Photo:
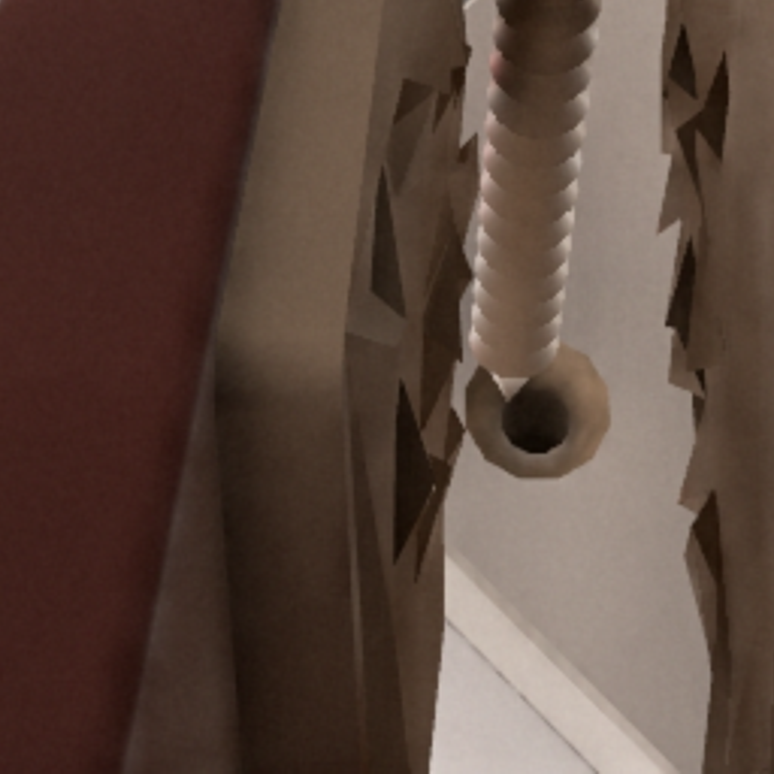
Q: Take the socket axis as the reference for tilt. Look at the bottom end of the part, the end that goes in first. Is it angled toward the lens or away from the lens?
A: toward
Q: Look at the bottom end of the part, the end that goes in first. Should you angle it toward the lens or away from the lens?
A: away
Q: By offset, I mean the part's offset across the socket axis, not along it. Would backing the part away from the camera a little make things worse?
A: No
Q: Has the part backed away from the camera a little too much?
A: No
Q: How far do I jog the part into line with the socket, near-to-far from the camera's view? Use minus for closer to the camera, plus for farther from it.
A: +7.1 mm
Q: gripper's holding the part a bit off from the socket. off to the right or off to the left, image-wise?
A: to the left
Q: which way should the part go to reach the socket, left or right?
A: right
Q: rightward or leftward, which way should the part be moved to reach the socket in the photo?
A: rightward
